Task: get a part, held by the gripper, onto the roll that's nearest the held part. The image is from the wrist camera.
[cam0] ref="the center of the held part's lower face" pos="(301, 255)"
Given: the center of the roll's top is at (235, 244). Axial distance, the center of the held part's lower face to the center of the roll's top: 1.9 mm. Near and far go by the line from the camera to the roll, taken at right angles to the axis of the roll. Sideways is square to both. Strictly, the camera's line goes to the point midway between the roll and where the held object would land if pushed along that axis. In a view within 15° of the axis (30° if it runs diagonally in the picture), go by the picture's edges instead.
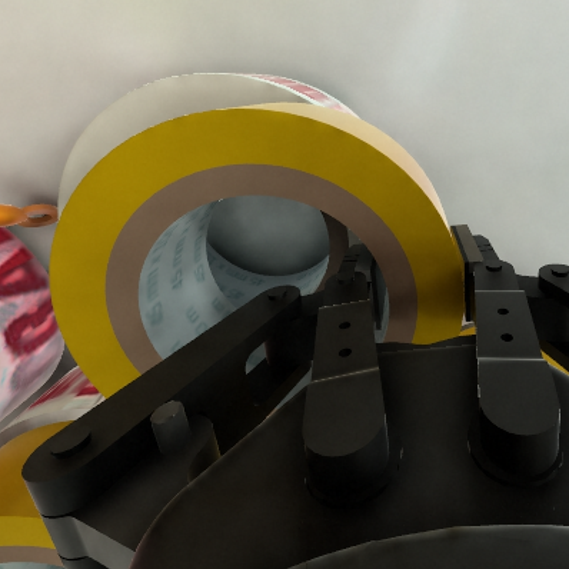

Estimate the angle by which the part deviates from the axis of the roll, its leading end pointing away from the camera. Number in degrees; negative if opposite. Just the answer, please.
1

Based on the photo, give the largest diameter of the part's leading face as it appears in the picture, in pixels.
310

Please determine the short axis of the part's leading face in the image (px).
273

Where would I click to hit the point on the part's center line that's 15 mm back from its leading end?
(291, 271)

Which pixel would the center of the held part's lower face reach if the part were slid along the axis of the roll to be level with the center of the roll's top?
(302, 253)
